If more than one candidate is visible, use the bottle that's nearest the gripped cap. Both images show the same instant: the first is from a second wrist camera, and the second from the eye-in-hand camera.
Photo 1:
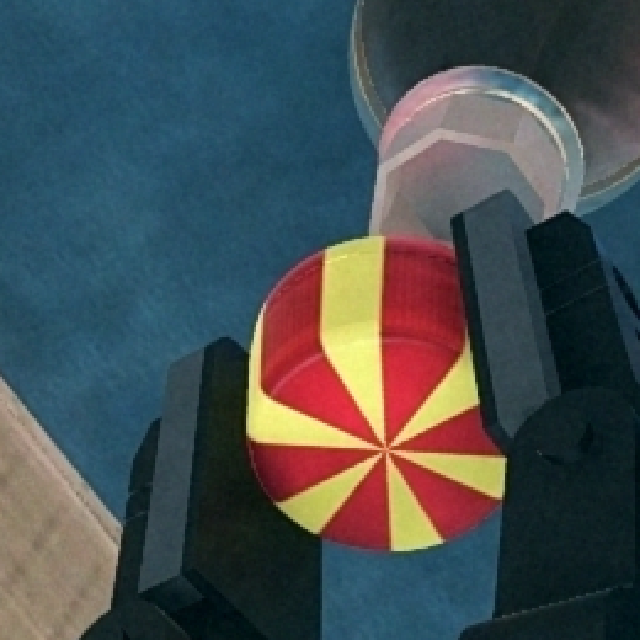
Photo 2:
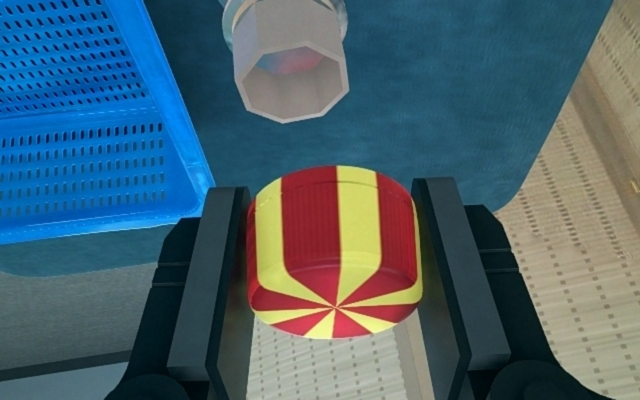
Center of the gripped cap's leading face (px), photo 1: [391, 355]
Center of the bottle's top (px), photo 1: [461, 219]
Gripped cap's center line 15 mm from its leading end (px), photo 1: [386, 433]
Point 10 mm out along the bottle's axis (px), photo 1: [449, 250]
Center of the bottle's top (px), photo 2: [293, 85]
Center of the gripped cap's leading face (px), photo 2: [331, 220]
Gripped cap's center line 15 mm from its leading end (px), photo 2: [335, 291]
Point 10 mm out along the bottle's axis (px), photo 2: [298, 120]
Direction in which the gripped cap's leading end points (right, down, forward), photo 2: [-0.03, -0.79, 0.62]
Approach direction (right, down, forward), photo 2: [-0.13, -0.86, 0.50]
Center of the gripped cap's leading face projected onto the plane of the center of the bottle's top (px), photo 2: [309, 83]
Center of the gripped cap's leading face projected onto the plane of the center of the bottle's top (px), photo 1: [439, 231]
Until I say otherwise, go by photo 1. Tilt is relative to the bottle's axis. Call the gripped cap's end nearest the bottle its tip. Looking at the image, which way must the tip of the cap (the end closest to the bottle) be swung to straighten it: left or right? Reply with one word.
right
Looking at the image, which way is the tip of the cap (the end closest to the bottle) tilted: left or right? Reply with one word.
left
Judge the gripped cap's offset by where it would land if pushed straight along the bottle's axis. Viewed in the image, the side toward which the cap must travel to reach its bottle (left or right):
Right
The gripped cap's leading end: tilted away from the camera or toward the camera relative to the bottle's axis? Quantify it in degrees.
Toward, 1°
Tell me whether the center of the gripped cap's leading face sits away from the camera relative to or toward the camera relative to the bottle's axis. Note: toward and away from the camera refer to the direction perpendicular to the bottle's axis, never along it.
Away
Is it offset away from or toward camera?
Away
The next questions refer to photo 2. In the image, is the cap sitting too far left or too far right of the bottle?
Right
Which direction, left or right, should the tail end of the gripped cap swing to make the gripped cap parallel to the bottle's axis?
Right
